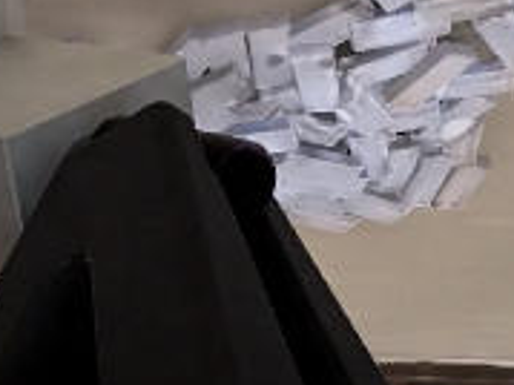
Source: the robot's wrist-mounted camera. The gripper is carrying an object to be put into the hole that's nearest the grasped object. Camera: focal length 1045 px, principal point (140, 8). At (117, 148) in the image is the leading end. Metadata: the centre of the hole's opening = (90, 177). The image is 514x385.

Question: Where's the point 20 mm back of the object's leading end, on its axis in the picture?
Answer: (244, 180)
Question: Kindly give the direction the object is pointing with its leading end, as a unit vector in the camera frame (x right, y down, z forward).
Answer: [-0.53, -0.01, 0.85]
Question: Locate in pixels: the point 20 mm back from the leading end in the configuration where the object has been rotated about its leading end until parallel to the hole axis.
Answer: (283, 184)
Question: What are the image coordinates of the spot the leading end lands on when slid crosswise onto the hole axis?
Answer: (109, 181)
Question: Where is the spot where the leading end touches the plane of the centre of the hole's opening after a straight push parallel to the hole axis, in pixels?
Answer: (98, 144)
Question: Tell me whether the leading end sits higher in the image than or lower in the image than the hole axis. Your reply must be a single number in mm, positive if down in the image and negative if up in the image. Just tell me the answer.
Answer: -3.3
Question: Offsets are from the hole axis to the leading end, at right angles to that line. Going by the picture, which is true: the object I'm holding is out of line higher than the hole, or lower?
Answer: higher
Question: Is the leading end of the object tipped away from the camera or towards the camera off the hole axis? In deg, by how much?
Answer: Away, 13.4°
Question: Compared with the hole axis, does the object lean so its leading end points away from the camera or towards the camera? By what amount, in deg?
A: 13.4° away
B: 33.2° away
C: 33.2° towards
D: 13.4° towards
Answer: A
